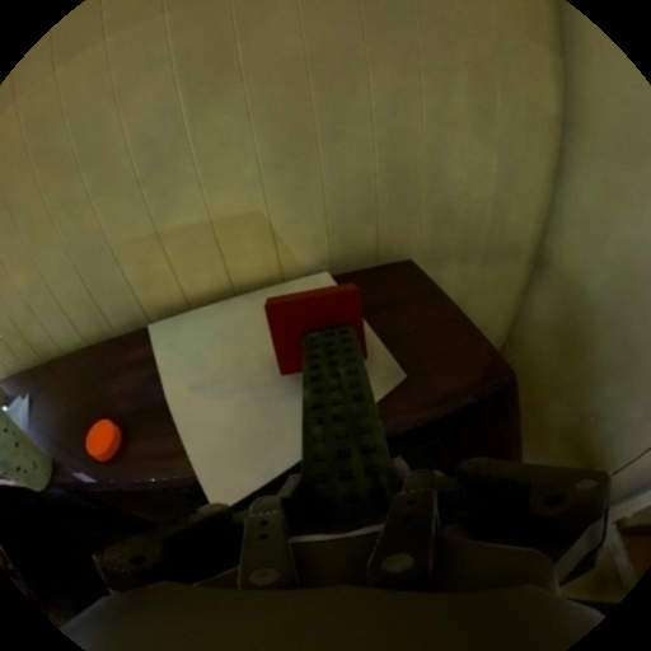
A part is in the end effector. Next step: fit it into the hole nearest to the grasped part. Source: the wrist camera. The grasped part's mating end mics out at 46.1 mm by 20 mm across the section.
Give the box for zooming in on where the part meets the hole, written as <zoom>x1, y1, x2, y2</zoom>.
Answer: <zoom>190, 280, 450, 540</zoom>
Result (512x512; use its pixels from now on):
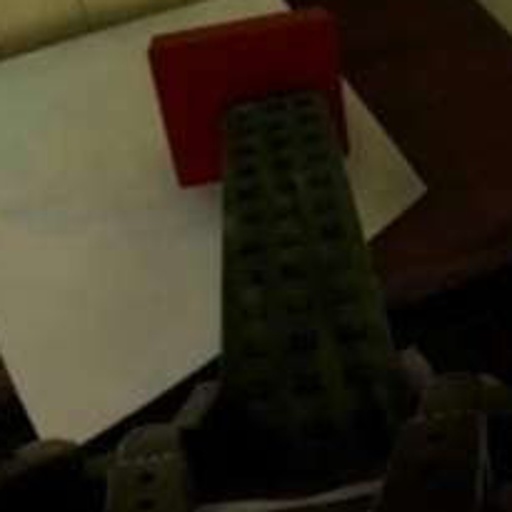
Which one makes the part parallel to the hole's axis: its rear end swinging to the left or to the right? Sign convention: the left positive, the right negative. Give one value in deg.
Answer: -6
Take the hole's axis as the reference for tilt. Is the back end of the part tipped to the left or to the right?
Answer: left
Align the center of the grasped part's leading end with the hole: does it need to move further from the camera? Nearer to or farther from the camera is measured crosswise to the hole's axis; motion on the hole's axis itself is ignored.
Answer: Yes
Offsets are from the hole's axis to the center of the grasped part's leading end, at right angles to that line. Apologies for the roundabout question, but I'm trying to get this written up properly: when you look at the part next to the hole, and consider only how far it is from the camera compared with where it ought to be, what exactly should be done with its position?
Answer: Move it farther from the camera
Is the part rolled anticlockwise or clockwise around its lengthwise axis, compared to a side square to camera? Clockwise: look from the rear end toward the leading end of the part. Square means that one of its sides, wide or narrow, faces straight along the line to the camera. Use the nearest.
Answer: Anticlockwise
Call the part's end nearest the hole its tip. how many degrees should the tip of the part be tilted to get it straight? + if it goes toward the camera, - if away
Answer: -11°
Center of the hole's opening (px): (276, 115)
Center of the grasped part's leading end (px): (276, 112)
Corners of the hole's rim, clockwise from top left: (222, 103), (323, 84), (328, 127), (230, 146)
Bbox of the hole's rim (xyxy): [222, 84, 328, 146]
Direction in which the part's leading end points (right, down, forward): [-0.05, -0.50, 0.86]
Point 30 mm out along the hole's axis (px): (284, 140)
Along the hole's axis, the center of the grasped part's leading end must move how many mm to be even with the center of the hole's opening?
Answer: Can't tell exactly at this size: probably 0 to 17 mm. A closer look would help.
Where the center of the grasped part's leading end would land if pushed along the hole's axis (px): (273, 103)
